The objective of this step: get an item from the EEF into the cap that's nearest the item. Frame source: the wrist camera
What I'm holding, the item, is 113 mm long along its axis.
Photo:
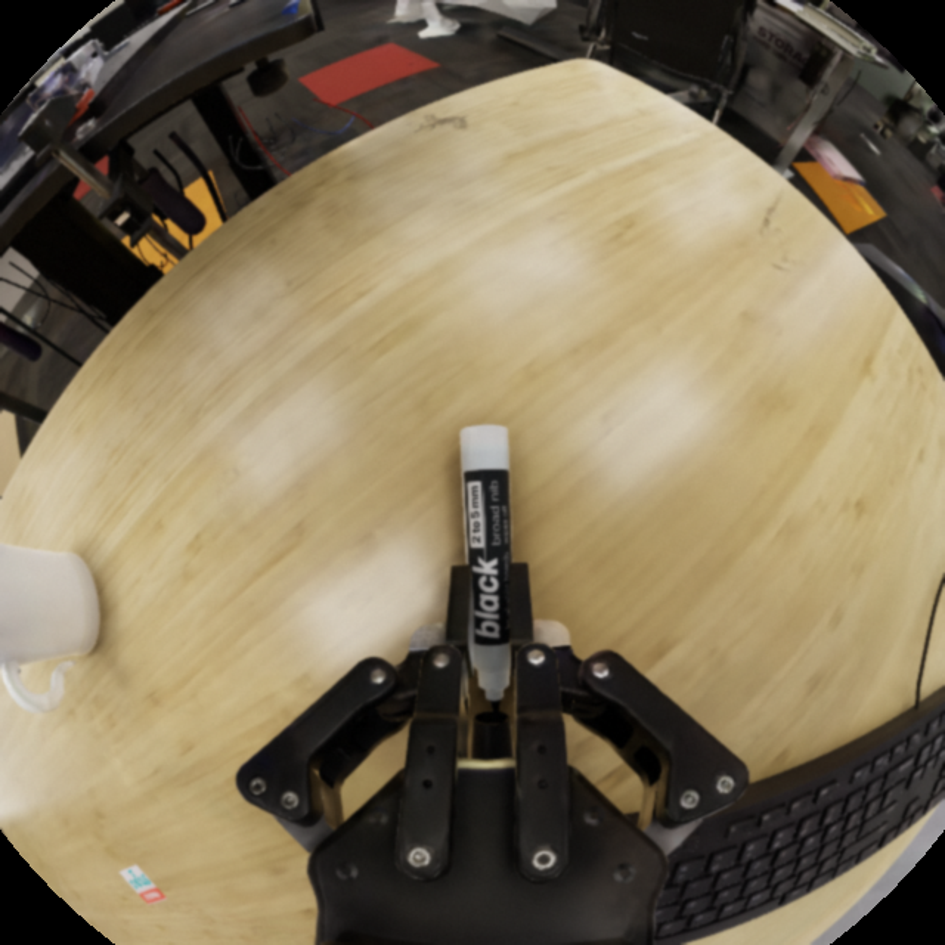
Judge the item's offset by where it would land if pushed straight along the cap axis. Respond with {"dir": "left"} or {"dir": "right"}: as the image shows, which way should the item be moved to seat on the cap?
{"dir": "left"}

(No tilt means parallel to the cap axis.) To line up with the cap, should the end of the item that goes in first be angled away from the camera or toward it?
toward
